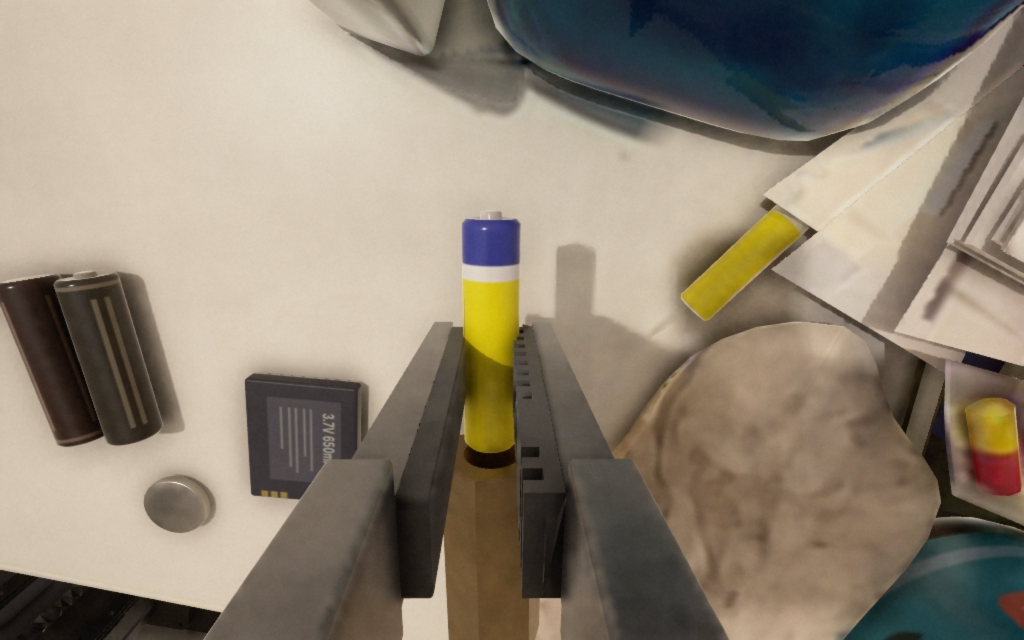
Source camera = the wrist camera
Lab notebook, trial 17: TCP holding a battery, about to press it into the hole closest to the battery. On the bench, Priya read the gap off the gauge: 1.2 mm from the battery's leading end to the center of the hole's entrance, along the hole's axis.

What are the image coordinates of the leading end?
(491, 442)
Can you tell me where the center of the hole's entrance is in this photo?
(492, 452)
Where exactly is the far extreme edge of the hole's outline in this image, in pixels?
(491, 438)
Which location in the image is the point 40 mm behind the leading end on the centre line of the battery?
(491, 235)
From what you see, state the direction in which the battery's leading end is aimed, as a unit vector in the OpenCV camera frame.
[-0.01, 0.97, 0.26]
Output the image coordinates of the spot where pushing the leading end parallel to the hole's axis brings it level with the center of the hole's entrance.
(491, 447)
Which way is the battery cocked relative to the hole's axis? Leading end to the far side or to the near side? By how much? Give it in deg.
near side, 1 degree
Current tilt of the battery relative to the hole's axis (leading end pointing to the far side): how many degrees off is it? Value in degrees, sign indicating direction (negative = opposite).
-1
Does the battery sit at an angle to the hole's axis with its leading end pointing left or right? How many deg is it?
left, 1 degree
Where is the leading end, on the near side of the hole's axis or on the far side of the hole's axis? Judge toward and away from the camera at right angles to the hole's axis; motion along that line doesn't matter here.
far side
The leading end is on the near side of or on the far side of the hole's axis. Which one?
far side
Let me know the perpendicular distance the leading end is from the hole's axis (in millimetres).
2 mm
